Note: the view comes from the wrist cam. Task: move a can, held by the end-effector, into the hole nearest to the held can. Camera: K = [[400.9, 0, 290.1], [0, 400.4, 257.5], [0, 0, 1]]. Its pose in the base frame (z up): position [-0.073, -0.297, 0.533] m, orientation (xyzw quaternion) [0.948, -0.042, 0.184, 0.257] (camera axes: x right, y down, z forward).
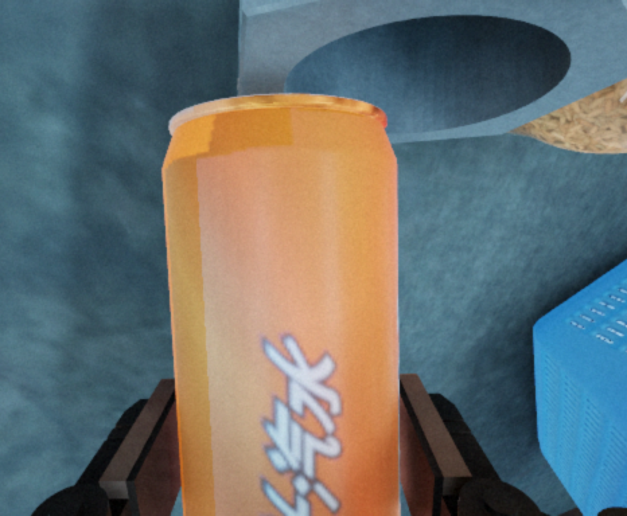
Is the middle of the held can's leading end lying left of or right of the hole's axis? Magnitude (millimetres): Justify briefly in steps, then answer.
Leading end at [278, 126], hole at [413, 93]
Gap along the axis ≈ 4.5 mm
Pushed straight in, it lands at [279, 107]
Its miss has a component of 133.4 px left
Scale that way ≈ 4.49 px/mm
Offset = 133.4 / 4.49 = 29.7 mm
So: 29.7 mm left

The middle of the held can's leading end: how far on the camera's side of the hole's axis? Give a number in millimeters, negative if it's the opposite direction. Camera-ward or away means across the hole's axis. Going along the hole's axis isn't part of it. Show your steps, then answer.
Leading end at [278, 126], hole at [413, 93]
Gap along the axis ≈ 4.5 mm
Pushed straight in, it lands at [279, 107]
Its miss has a component of 10.6 px farther from the camera
Scale that way ≈ 1.75 px/mm
Offset = 10.6 / 1.75 = 6.1 mm
So: -6.1

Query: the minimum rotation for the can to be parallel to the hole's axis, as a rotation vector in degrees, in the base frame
[-4, -2, -5]

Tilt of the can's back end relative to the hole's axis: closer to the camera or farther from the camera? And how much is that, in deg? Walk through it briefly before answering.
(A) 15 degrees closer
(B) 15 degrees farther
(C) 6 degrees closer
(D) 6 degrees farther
Leading end at [278, 126]
50 mm back along its center line: [286, 333]
If it were straight, that would be at [274, 337]
The difference has a component of 4.7 px farther from the camera
At about 0.98 px/mm, that's 4.7 / 0.98 = 4.8 mm
Its back end leans asin(4.8 / 50) = 6° that way, so its leading end points closer to the camera
So: D

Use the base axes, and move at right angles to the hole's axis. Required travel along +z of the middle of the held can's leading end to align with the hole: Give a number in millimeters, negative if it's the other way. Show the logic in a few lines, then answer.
Move right ≈ 29.7 mm, along [0.88, 0.06, 0.47]
Move farther from the camera ≈ -6.0 mm, along [0.44, -0.50, -0.75]
z: 29.7 × 0.47 + -6.0 × -0.75 = 18.5 mm
So: 18.5

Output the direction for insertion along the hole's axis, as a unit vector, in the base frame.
[0.19, 0.86, -0.46]

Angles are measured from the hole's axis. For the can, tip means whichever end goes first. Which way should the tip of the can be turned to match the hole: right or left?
Right

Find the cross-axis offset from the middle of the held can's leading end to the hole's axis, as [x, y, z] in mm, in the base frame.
[23.5, 4.7, 18.6]
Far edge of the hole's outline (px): [395, 133]
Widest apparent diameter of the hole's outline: 289 px
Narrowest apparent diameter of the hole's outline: 114 px
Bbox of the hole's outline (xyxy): [283, 15, 571, 133]
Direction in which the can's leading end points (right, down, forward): [-0.03, -1.00, -0.09]
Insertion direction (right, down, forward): [0.02, -1.00, 0.00]
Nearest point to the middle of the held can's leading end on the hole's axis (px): [412, 114]
